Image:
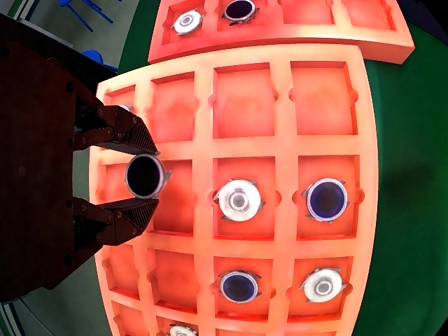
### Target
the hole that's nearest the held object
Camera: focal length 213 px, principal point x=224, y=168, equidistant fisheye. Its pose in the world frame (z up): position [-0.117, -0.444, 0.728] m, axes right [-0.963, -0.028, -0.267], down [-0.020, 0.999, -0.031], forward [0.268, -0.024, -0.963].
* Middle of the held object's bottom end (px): x=148, y=176
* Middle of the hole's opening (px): x=167, y=198
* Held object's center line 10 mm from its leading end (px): x=142, y=176
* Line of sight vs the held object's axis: 29.6°
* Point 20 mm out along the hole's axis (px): x=156, y=200
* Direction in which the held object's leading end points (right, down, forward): [0.16, 0.05, 0.99]
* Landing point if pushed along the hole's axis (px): x=163, y=176
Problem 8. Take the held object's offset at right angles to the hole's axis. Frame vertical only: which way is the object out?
Toward the top
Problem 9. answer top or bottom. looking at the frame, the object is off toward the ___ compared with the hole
top
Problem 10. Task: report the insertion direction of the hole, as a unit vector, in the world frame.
[0.00, 0.00, -1.00]
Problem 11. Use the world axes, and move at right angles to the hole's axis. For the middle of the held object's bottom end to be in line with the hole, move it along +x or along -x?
-x
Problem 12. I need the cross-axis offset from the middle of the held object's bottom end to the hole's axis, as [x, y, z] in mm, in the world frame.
[-4.4, 23.3, 0.0]
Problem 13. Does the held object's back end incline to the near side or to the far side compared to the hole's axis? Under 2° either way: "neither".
Near side
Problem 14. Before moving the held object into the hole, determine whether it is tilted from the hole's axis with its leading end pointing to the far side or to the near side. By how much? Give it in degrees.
6.4° to the far side
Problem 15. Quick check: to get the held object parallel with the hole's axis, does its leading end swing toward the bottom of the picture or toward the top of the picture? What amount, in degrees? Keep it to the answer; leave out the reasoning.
0.4° up
